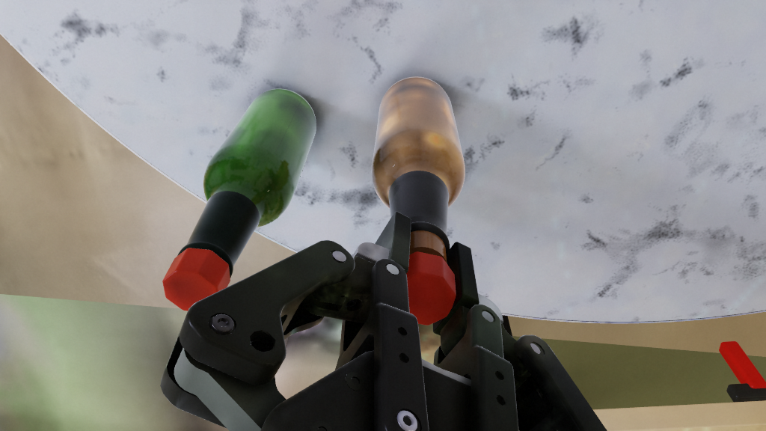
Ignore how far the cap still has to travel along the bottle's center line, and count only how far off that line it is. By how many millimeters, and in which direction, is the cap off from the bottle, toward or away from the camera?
1.8 mm away from the camera
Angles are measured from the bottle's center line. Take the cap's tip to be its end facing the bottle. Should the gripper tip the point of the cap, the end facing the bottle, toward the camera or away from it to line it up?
Toward the camera
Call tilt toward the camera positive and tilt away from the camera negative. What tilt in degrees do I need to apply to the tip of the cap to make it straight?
+6.0°
